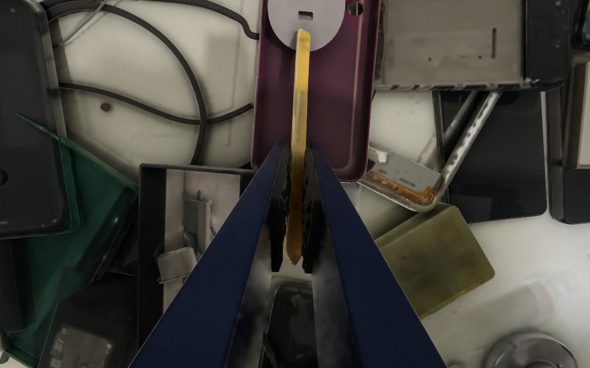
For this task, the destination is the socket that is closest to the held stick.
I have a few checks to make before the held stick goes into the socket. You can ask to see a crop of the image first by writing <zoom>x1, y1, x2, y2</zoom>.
<zoom>260, 0, 360, 100</zoom>
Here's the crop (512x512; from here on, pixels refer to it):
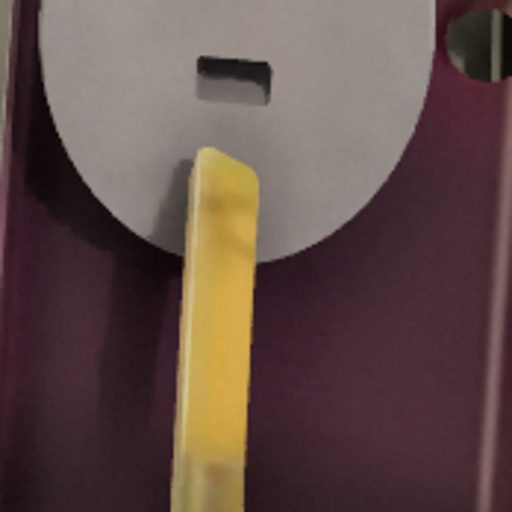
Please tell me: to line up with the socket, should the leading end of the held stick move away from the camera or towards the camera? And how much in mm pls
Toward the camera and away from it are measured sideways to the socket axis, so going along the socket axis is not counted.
4 mm towards
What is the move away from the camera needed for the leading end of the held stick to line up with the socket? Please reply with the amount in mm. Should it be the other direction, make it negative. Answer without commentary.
-4
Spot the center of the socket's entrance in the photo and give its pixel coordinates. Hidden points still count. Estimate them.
(233, 81)
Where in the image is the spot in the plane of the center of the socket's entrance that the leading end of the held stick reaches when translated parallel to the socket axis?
(227, 130)
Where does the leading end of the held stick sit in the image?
(224, 166)
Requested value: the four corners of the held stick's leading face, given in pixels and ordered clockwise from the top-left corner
(199, 139), (259, 165), (248, 192), (189, 167)
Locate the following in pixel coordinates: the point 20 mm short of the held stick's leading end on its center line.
(215, 336)
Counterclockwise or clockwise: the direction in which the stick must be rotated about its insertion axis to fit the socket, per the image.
counterclockwise
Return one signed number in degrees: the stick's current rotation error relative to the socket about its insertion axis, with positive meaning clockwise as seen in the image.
18
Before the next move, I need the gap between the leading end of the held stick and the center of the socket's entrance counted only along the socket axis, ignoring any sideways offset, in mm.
5
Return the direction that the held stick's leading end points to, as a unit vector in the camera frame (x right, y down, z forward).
[0.05, -0.98, 0.20]
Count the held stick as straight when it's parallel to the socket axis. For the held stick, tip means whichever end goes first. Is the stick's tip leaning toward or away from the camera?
It's leaning toward the camera.
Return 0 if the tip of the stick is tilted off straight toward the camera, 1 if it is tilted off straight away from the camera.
0
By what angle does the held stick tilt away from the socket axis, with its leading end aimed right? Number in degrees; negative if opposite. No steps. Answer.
-1
